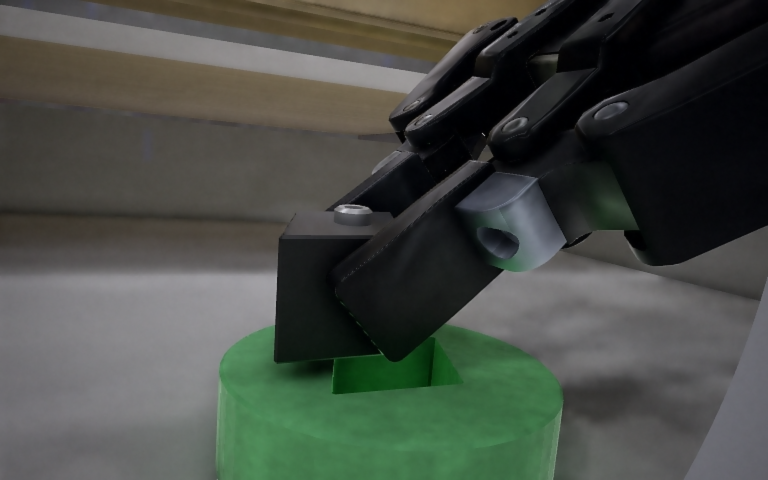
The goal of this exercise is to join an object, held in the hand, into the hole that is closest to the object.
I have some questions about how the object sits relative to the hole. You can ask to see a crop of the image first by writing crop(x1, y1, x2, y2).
crop(120, 60, 540, 480)
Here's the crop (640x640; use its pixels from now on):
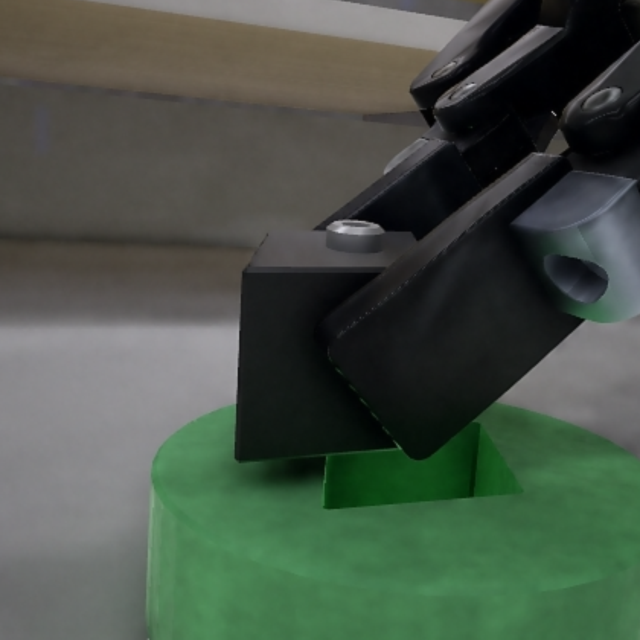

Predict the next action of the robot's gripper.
Swing the object's back end 5° farther from the camera, pivoting on its bottom. Move the object 12.5 mm right and 1.4 mm closer to the camera. Then guide it straight in.
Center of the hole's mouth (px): (413, 458)
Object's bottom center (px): (329, 416)
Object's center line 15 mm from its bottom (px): (336, 315)
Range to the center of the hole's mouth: 11.9 cm
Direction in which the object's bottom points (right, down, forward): [-0.08, 0.97, 0.22]
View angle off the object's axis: 67°
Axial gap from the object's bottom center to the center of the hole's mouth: 4.9 mm
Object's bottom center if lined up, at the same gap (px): (416, 425)
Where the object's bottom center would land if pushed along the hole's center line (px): (327, 449)
